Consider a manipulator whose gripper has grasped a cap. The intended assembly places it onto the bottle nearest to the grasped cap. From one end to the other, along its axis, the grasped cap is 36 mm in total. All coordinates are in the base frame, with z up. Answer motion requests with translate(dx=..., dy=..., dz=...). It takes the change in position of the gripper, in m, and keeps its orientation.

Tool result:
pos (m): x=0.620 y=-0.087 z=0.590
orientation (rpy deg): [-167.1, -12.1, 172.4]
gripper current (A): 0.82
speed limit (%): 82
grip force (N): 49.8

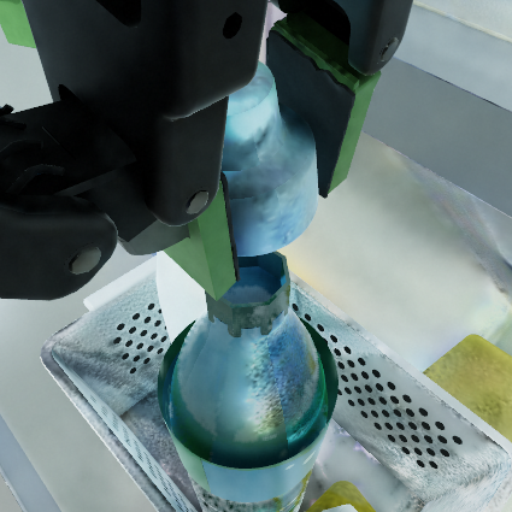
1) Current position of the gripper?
x=0.620 y=-0.087 z=0.590
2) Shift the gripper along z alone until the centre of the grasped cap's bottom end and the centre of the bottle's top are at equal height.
translate(dx=0.000, dy=0.000, dz=-0.032)
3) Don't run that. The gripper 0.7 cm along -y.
translate(dx=0.000, dy=-0.007, dz=0.000)
